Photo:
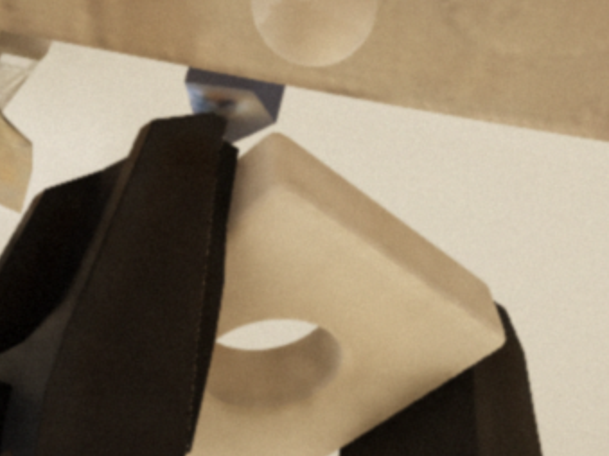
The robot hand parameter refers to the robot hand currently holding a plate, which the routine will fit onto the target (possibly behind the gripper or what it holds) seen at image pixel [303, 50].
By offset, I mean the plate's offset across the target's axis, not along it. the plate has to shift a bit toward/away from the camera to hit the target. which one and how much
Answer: away, 1.5 mm
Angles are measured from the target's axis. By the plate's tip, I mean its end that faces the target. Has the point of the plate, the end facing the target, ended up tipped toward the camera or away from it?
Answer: Away from it
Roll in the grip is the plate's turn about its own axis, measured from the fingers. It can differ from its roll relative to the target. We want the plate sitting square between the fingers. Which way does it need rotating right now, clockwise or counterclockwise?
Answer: It needs rotating counterclockwise, by 2.4°.
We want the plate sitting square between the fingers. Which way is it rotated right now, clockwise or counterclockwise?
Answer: Right now it's rotated clockwise, by 2.4°.
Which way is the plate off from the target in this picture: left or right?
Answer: right
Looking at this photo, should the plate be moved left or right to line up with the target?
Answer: It should be moved left.
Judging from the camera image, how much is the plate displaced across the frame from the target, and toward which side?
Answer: 3.1 mm toward the right
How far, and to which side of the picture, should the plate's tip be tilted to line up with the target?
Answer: 15.8° to the right
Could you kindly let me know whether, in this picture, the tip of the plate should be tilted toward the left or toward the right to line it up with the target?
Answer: The tip should be tilted toward the right.
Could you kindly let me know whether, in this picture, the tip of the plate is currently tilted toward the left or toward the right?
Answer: The tip is tilted toward the left.
